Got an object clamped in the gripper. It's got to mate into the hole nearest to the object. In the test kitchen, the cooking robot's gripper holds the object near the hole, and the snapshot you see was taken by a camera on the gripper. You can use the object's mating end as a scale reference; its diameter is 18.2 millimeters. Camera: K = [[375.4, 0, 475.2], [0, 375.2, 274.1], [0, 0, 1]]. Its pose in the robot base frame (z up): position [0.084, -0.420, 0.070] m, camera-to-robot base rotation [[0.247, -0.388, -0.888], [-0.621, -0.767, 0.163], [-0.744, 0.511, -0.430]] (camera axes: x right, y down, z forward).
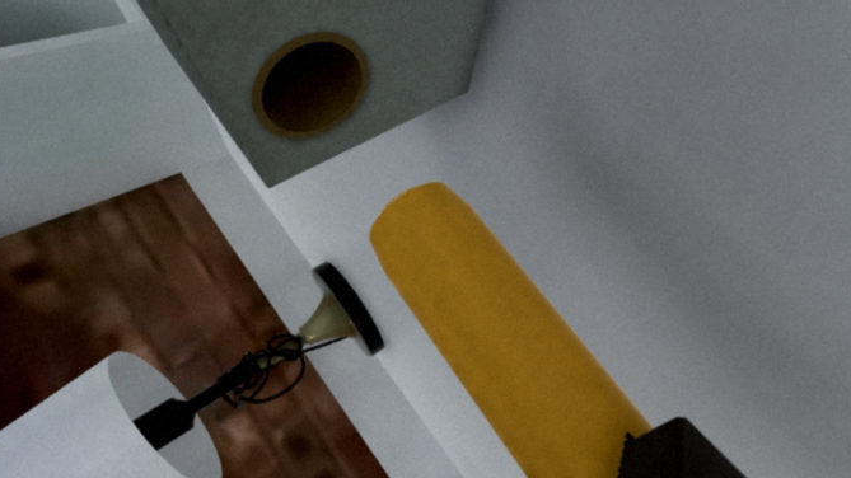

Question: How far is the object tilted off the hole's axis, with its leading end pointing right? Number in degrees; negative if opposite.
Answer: 0.4

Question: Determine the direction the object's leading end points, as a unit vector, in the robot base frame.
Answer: [-0.02, 1.00, -0.03]

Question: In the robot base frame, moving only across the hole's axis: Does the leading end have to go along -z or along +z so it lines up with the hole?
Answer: -z

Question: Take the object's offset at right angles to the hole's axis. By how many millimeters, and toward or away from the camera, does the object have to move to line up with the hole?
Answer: 3.1 mm away from the camera.

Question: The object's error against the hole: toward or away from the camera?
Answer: Toward

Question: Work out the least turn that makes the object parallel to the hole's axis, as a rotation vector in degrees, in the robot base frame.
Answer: [2, 0, -3]

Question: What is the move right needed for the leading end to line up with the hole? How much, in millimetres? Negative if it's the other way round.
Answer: 0.1

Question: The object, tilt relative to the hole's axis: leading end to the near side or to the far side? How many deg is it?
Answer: 3.9° to the far side

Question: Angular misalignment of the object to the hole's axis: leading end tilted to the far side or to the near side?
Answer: Far side

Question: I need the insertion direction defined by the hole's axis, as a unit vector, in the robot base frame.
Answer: [0.04, 1.00, 0.00]

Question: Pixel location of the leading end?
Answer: (404, 207)

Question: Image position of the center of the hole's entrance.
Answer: (315, 91)

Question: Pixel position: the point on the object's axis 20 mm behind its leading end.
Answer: (474, 300)

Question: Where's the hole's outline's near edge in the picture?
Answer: (286, 53)

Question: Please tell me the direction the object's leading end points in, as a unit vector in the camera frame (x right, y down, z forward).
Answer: [-0.60, -0.78, 0.19]

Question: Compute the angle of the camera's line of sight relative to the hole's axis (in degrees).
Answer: 50.0

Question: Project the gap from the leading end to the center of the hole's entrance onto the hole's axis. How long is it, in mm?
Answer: 29.8 mm

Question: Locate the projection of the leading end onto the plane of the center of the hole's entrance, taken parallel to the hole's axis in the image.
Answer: (306, 81)
